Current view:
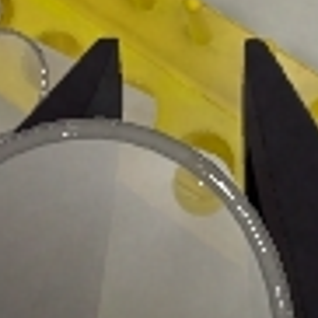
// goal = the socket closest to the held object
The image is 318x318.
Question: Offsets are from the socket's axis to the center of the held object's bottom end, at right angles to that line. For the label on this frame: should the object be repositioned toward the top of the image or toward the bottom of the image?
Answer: Top

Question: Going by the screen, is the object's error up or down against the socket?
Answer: The error is down on the screen.
